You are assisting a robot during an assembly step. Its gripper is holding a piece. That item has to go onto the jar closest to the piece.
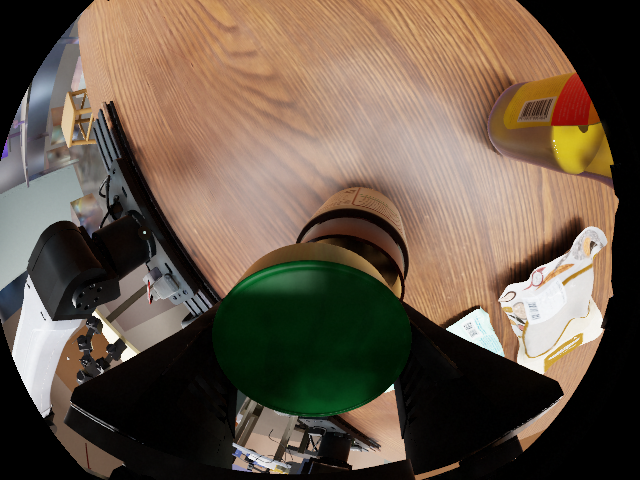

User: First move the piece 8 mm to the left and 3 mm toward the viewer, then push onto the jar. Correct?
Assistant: No. That move goes the wrong way. Swing the piece's tail end 11° to the left and 19° away from the viewer, pivoting on its leading end. Shift the piece 8 mm to the right and 3 mm toward the viewer. Then push it straight on.
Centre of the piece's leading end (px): [312, 323]
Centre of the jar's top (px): [342, 291]
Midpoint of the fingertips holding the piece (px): [312, 309]
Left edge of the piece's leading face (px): [232, 300]
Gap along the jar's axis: 23 mm
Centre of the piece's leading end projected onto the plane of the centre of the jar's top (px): [325, 290]
